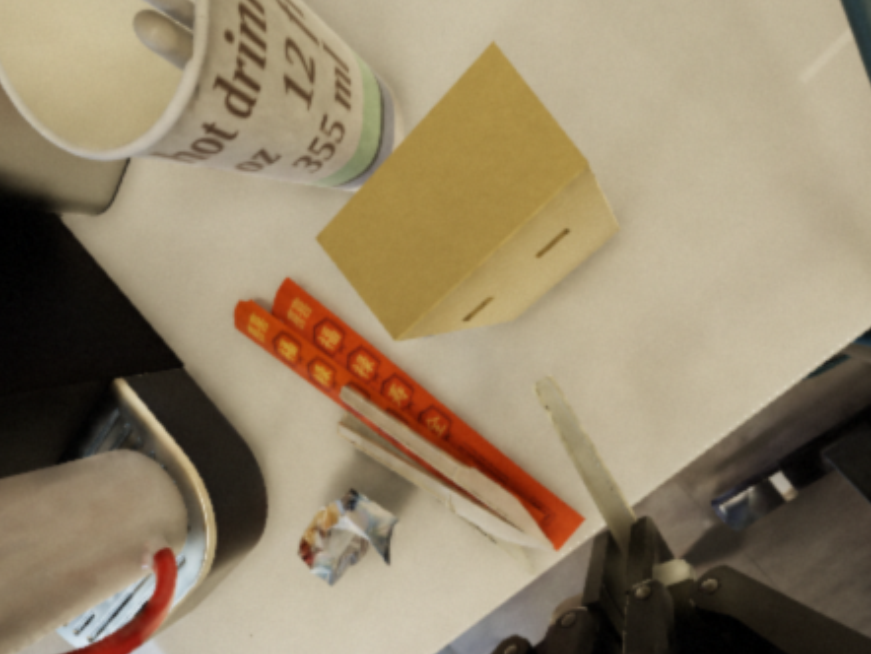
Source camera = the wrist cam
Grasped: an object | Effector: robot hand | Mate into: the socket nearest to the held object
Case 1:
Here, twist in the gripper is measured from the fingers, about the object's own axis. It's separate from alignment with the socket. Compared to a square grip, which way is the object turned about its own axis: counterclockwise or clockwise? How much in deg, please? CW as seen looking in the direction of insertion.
Hard to tell from this view: somewhere between 17° clockwise and 18° counterclockwise. A closer look or another angle would help.
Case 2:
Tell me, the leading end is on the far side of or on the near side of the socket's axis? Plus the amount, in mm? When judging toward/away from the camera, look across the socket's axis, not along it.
Unclear from this view: probably between 4.0 mm to the near side and 9.0 mm to the far side. A closer look or another angle would help.
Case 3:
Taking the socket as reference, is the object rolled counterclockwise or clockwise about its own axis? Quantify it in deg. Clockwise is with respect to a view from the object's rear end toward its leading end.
Can't tell exactly from this view: somewhere between 22° clockwise and 13° counterclockwise. I'd look again from closer, or from another side.
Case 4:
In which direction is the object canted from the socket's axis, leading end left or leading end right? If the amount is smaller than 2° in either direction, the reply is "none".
Right
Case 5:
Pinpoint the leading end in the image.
[540, 379]
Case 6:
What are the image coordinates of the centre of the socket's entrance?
[478, 309]
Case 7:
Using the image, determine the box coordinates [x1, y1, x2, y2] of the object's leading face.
[529, 373, 552, 386]
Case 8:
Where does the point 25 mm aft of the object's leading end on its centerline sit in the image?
[574, 438]
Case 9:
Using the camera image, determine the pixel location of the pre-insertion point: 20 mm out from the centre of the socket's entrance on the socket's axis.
[512, 352]
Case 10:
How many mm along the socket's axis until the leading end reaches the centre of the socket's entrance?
34.1 mm
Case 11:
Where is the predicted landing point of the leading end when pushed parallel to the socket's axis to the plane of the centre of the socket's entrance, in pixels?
[484, 307]
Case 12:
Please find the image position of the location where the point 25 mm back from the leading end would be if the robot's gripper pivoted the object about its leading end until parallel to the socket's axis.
[582, 433]
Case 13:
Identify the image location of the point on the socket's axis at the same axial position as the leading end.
[535, 383]
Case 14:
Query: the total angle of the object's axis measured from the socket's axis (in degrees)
8
